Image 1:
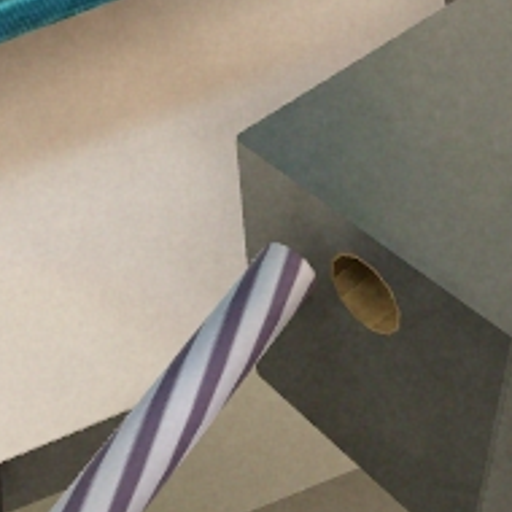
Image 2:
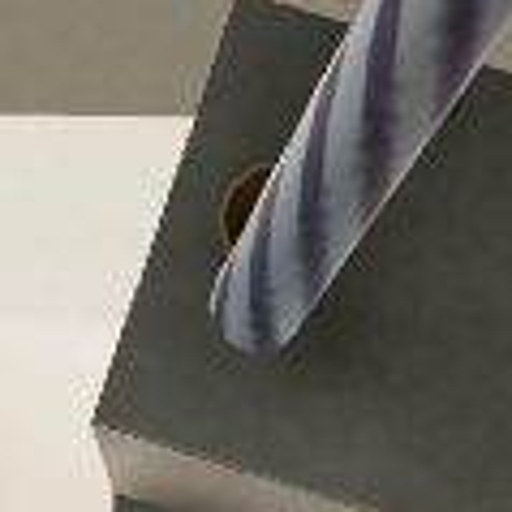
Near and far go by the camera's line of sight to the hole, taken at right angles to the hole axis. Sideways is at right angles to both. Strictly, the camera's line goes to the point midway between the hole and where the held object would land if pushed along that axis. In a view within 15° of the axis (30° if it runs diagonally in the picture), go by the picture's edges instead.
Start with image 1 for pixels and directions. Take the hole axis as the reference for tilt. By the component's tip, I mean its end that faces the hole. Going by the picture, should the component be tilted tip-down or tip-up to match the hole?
tip-down
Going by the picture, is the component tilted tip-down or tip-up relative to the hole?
tip-up
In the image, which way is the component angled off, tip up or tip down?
Tip up
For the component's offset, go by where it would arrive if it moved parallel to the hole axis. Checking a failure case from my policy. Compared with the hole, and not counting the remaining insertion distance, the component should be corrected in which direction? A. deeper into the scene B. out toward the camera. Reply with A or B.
B
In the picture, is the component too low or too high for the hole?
It's too high in the picture.
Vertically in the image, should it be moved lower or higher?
Lower
